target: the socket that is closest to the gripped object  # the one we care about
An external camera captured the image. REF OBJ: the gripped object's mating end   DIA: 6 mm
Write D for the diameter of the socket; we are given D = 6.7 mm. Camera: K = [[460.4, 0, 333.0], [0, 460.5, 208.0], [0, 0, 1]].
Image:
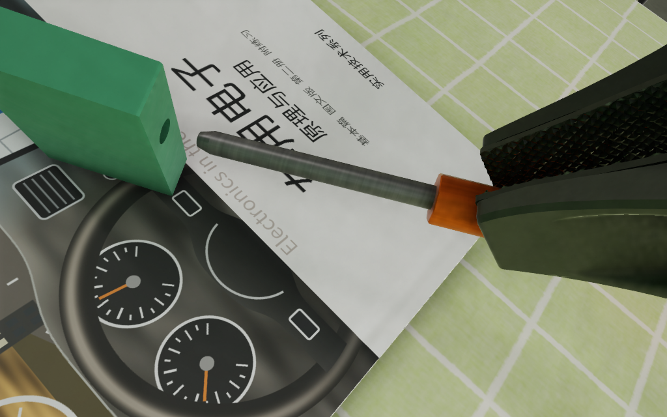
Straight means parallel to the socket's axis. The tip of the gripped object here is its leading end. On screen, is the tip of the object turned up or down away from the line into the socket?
down
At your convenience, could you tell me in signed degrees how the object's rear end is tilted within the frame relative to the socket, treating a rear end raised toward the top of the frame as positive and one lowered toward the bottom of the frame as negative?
+4.0°
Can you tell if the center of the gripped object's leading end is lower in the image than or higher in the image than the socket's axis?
higher
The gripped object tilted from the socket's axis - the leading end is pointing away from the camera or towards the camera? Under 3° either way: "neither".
away
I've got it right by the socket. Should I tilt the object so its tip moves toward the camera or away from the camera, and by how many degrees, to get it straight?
Tip toward the camera, 11.1°
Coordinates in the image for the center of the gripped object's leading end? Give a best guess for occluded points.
[199, 139]
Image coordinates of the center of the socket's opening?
[164, 131]
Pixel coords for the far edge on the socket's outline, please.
[168, 132]
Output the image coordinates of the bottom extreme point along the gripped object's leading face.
[197, 148]
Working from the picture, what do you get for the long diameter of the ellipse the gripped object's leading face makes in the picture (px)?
19
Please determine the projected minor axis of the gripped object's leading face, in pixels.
8
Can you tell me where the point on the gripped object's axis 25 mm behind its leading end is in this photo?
[295, 163]
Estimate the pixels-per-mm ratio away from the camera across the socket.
1.1
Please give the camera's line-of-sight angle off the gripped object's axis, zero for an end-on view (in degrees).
68.1
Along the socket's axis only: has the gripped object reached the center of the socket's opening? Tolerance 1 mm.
no
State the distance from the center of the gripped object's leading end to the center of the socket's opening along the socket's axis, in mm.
9
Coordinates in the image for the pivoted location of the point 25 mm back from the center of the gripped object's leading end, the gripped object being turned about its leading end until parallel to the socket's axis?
[294, 170]
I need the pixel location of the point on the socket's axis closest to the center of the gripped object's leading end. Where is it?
[200, 142]
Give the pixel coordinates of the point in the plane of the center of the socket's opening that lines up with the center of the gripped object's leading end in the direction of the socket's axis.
[164, 127]
